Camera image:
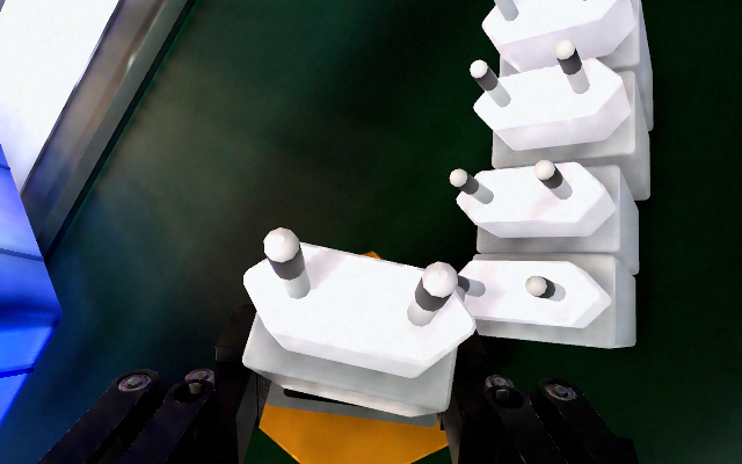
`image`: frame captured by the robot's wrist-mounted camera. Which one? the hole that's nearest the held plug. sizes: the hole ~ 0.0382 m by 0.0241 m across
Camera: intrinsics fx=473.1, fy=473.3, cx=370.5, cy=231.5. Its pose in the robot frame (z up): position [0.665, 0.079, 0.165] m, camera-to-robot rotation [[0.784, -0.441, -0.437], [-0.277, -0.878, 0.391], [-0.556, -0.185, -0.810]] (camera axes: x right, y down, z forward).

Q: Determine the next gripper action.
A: Swing the held plug's rear end 2° toward the top of the picture, pivoting on its leading end. Twist it 5° counterclockwise, as seen from its rear end. Then guide it straight in.

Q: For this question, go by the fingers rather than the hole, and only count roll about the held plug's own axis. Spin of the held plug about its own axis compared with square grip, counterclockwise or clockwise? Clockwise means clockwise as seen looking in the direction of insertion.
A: Clockwise

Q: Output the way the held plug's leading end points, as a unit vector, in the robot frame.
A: [-0.60, 0.04, -0.80]

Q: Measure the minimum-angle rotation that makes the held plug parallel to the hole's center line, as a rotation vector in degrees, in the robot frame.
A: [-2, 1, 1]

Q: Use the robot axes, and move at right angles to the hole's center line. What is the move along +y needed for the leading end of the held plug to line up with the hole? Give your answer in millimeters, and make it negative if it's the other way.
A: 0.3
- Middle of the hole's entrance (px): (357, 360)
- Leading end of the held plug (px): (356, 359)
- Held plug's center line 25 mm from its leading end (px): (356, 345)
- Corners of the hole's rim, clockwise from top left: (298, 310), (427, 327), (421, 414), (282, 396)
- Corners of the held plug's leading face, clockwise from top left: (302, 305), (428, 333), (414, 418), (279, 387)
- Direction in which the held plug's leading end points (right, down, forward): [-0.03, 0.38, 0.92]

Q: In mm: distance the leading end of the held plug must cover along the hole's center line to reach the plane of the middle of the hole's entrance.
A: Can't tell exactly when looking along the axis: roughly 0 to 10 mm. A side view would settle it.
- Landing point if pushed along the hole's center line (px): (355, 362)
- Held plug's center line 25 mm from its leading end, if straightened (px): (358, 340)
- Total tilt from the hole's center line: 3°
